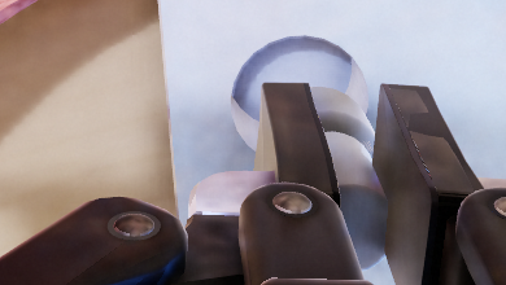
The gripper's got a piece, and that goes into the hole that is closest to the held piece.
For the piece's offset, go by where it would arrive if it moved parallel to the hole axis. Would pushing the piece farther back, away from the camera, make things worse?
Yes

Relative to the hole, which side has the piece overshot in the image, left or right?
Right
